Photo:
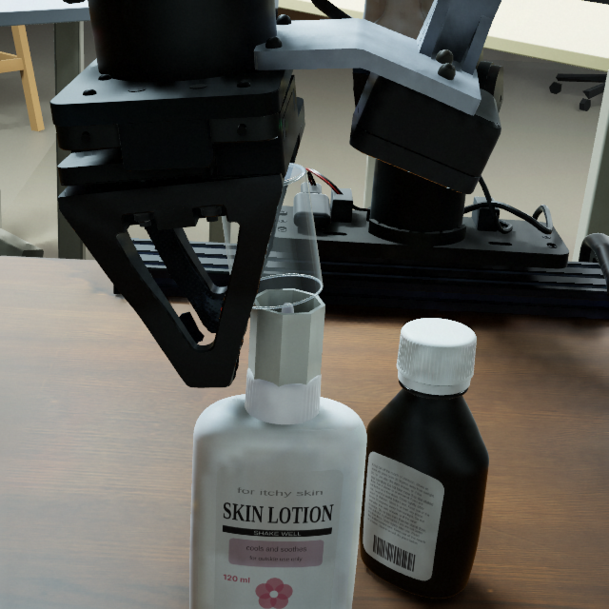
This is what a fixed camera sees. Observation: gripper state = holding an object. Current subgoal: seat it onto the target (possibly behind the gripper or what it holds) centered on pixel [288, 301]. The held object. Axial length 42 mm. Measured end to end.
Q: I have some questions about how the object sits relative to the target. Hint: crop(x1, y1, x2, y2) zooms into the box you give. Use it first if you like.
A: crop(180, 190, 330, 340)
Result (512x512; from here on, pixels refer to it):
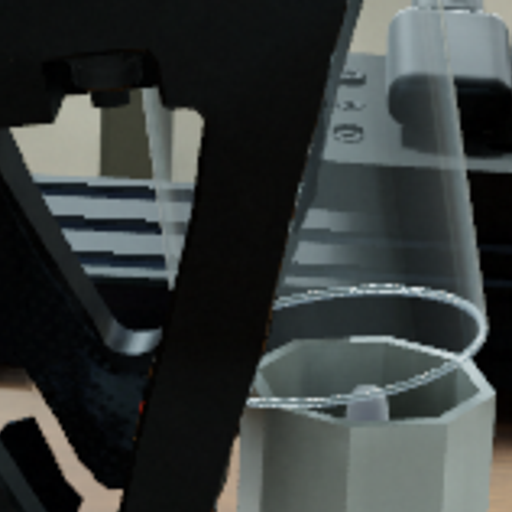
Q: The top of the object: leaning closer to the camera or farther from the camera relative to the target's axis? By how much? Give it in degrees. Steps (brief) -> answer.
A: Lower end at (334, 348)
10 mm back along its center line: (321, 254)
If it were straight, that would be at (339, 253)
The difference has a component of 0.2 px closer to the camera
At about 3.4 px/mm, that's 0.2 / 3.4 = 0.1 mm
Its top leans asin(0.1 / 10) = 1° that way, so its lower end points farther from the camera
=> closer, 1 degree
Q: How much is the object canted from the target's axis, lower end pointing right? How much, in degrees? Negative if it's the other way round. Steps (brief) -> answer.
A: Lower end at (334, 348)
10 mm back along its center line: (321, 254)
If it were straight, that would be at (339, 253)
The difference has a component of 18.1 px left
At about 10.05 px/mm, that's 18.1 / 10.05 = 1.8 mm
Its top leans asin(1.8 / 10) = 10° that way, so its lower end points right
=> 10
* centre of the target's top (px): (369, 380)
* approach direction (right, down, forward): [-0.06, 0.93, 0.37]
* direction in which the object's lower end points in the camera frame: [0.12, 0.92, 0.37]
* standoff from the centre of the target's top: 3.5 mm
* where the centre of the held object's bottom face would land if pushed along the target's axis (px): (333, 380)
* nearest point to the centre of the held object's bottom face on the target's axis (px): (371, 348)
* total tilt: 10 degrees
